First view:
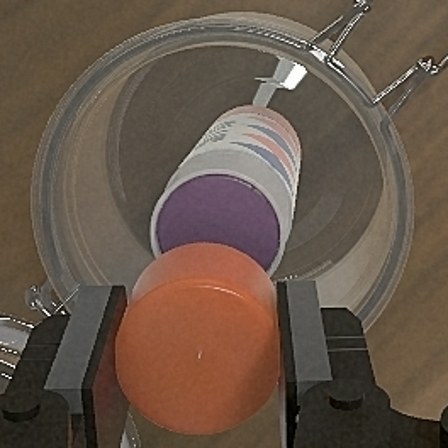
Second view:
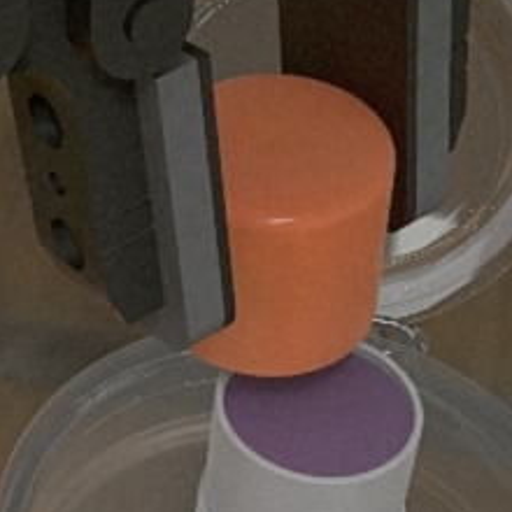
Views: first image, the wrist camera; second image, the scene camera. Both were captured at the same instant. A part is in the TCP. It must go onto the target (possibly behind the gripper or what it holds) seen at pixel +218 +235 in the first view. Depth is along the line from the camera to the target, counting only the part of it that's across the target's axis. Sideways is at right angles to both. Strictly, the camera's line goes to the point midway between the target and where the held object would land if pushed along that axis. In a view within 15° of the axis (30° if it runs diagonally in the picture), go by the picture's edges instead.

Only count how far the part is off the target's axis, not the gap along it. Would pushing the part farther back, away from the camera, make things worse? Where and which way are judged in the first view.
Yes
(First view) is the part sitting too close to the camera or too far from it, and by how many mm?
too far from the camera, 13 mm
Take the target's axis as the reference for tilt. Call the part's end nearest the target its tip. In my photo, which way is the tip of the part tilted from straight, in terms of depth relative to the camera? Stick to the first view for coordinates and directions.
Away from the camera
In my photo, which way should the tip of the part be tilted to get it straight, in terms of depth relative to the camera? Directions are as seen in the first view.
Toward the camera
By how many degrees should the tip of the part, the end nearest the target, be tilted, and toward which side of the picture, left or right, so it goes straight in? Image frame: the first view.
3° to the right
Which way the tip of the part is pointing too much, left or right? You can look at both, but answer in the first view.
It points too much to the left.
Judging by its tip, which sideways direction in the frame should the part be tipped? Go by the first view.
Right
